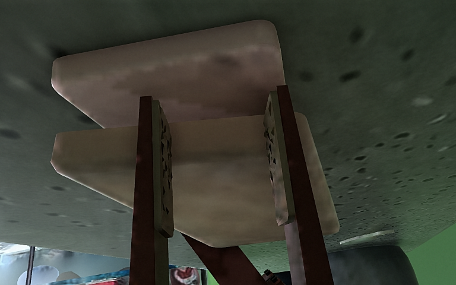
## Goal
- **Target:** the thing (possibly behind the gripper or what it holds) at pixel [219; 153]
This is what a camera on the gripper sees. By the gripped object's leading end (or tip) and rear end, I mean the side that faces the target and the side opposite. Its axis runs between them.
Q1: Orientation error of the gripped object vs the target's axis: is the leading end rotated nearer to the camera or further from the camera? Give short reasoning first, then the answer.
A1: Leading end at (231, 182)
10 mm back along its center line: (233, 201)
If it were straight, that would be at (234, 201)
The difference has a component of 0.7 px nearer to the camera
At about 0.54 px/mm, that's 0.7 / 0.54 = 1.3 mm
Its rear end leans asin(1.3 / 10) = 7° that way, so its leading end points further from the camera
Final answer: further
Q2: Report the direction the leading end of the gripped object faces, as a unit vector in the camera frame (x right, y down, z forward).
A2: [-0.09, -0.84, 0.53]
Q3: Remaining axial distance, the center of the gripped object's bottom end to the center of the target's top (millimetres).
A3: 16.1 mm
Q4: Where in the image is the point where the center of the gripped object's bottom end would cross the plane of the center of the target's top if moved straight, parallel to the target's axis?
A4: (227, 152)
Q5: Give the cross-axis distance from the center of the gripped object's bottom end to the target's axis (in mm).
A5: 4.3 mm
